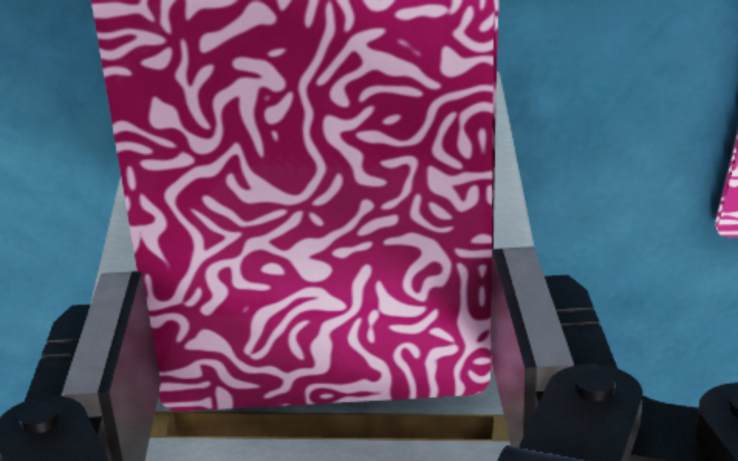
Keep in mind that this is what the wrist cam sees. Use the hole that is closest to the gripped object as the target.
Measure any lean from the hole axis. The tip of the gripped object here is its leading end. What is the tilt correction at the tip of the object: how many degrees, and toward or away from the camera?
11° away from the camera

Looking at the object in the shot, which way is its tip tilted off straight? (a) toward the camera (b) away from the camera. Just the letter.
a

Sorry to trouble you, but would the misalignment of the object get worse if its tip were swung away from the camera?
No

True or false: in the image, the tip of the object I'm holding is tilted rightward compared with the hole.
True

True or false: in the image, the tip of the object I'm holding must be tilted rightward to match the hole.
False

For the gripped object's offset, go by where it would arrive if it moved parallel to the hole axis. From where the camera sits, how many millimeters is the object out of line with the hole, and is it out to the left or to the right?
1 mm, to the left

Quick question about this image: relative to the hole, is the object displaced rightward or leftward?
It's displaced leftward.

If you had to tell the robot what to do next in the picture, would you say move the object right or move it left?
I'd say move it right.
